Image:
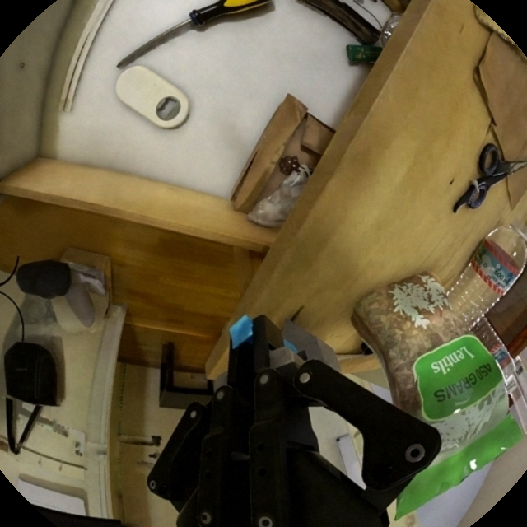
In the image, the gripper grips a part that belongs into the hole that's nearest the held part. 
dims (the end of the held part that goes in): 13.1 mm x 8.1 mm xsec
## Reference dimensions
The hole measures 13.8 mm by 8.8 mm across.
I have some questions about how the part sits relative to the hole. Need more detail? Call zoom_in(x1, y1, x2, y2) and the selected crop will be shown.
zoom_in(250, 320, 350, 420)
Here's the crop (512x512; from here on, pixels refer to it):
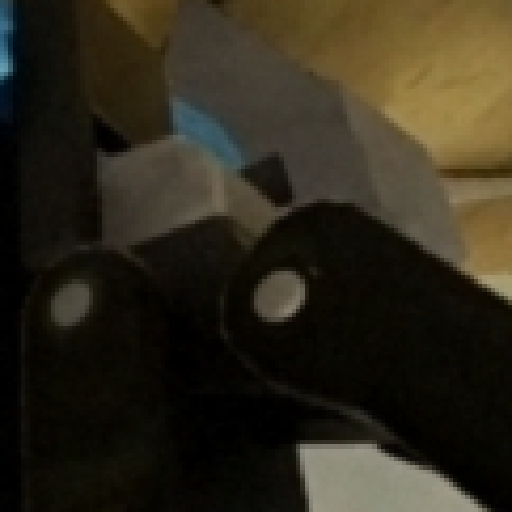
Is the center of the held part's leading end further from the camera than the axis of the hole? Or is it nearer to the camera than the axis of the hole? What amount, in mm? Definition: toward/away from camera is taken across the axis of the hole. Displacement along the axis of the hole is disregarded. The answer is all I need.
Further, 2.7 mm
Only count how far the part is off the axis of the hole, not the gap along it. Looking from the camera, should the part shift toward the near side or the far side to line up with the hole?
Near side
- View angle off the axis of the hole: 30.8 degrees
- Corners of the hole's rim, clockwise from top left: [199, 189], [278, 150], [295, 202], [214, 240]
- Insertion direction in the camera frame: [0.57, 0.54, 0.62]
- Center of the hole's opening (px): [246, 195]
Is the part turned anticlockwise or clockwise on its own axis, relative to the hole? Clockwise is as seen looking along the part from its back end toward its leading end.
Anticlockwise
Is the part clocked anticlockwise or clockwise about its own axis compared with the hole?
Anticlockwise
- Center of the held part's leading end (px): [198, 172]
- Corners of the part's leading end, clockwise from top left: [151, 178], [221, 123], [247, 164], [175, 221]
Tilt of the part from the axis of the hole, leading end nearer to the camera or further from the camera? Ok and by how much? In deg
Further, 0.5 degrees
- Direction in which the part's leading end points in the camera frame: [0.56, 0.54, 0.62]
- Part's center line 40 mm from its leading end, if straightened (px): [30, 83]
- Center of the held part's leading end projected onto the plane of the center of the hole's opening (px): [232, 189]
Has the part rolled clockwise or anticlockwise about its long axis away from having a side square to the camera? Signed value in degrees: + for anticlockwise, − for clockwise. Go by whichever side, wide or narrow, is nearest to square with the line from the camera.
-27.0
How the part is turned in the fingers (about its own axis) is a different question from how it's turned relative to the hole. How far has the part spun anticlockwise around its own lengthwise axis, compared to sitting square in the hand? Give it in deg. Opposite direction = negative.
14.8
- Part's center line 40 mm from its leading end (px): [32, 83]
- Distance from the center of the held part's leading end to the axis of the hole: 2.7 mm
